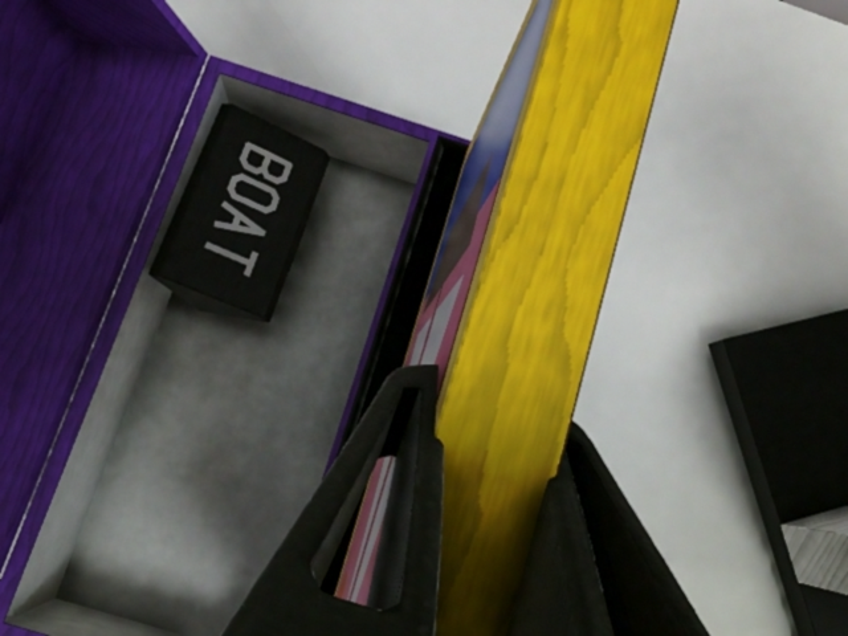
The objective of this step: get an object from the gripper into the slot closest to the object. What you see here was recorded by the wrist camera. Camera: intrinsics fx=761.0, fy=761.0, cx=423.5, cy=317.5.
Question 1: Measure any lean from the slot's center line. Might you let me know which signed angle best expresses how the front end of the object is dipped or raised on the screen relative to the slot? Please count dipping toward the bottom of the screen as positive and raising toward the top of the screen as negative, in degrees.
-3°

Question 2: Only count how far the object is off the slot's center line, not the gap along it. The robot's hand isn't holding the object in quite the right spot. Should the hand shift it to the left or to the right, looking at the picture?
It should shift it to the left.

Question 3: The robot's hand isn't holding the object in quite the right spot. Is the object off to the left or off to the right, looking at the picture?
It's off to the right.

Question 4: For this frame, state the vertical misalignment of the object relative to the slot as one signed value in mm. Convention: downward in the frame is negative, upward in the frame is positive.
-4.3 mm
